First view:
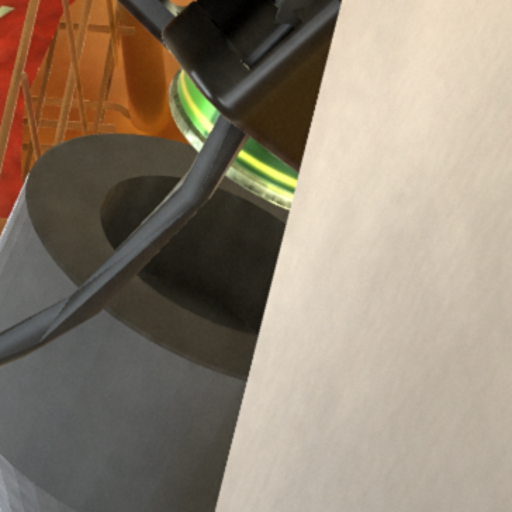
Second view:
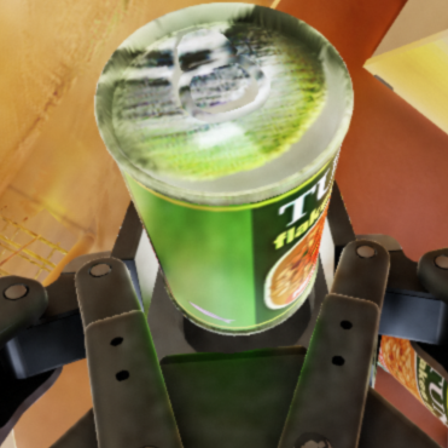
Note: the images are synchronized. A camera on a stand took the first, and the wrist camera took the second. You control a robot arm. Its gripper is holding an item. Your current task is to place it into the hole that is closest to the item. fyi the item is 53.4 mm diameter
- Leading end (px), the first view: (287, 143)
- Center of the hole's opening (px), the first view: (220, 253)
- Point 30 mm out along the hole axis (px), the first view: (279, 137)
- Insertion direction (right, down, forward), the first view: [-0.39, 0.80, 0.47]
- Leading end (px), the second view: (240, 256)
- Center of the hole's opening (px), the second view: (244, 293)
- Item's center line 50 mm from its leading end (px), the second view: (234, 180)
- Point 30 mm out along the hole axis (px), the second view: (240, 262)
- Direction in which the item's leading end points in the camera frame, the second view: [-0.05, 0.57, 0.82]
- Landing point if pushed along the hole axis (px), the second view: (244, 286)
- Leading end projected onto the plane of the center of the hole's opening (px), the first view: (231, 254)
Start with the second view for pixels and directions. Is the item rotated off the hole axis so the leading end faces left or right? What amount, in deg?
Left, 1°
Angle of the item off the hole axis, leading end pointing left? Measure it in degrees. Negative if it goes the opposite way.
1
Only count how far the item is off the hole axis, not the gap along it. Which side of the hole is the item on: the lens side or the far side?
the far side
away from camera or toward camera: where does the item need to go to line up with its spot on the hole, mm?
toward camera, 3 mm
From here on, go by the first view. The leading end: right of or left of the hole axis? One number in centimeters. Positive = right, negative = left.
0.2
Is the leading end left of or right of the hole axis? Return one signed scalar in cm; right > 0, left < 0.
0.2
